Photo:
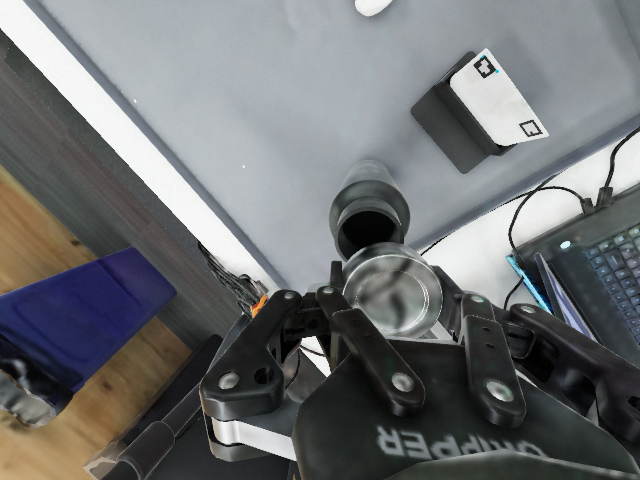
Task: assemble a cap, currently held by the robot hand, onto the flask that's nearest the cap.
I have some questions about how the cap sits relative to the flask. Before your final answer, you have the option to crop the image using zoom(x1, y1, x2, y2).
zoom(300, 160, 500, 360)
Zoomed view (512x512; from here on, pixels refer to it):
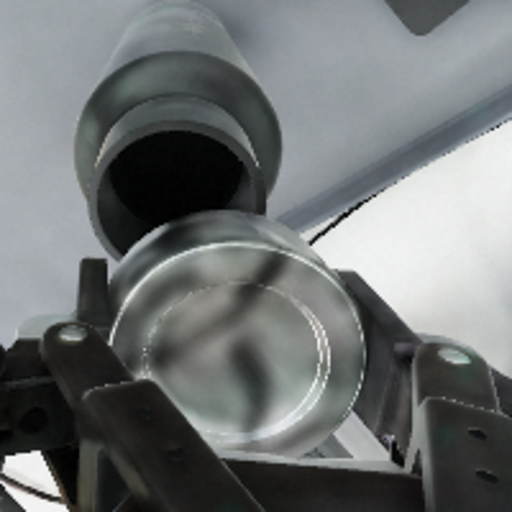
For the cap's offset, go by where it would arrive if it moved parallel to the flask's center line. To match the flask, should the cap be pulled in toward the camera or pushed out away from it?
Pulled in
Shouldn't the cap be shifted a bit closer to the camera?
Yes
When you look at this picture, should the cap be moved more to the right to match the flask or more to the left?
left
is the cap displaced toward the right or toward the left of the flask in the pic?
toward the right
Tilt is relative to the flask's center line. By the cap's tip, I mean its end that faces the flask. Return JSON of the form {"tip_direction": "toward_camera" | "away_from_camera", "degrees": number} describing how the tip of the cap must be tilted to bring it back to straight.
{"tip_direction": "toward_camera", "degrees": 4.8}
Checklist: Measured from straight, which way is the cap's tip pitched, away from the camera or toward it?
The tip is pitched 4.8° away from the camera.
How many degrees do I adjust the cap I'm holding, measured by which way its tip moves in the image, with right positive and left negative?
6.2°
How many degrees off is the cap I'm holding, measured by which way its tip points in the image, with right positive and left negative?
-6.2°
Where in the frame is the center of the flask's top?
[174, 205]
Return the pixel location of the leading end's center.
[216, 318]
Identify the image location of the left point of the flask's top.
[87, 212]
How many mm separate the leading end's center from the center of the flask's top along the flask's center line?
26 mm
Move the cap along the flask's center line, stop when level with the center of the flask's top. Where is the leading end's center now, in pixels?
[210, 269]
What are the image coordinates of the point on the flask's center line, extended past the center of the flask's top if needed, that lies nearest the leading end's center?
[175, 246]
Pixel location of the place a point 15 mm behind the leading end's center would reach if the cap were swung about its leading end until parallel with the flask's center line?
[221, 353]
